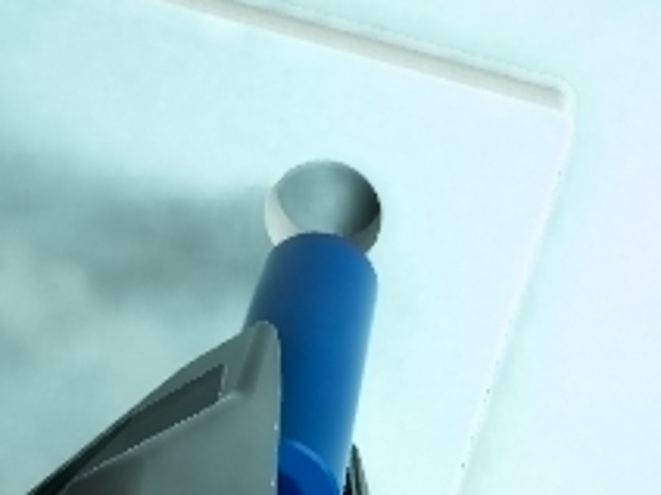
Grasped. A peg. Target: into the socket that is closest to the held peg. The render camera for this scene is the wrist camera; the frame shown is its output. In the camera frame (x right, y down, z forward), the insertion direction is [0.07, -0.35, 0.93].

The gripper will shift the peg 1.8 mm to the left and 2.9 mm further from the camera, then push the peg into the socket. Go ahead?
No. That move goes the wrong way. Tilt the peg's back end 7° nearer to the camera, pivoting on its leading end. Move the peg 1.8 mm to the left and 2.9 mm nearer to the camera. Then push it straight in.
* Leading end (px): (319, 283)
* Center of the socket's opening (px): (323, 216)
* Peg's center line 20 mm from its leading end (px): (299, 358)
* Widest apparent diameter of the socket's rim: 116 px
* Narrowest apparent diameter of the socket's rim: 109 px
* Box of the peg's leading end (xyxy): [260, 230, 379, 336]
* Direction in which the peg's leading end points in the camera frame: [0.11, -0.45, 0.89]
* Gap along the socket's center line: 18.9 mm
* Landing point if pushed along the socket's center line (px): (330, 237)
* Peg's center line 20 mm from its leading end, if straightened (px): (305, 342)
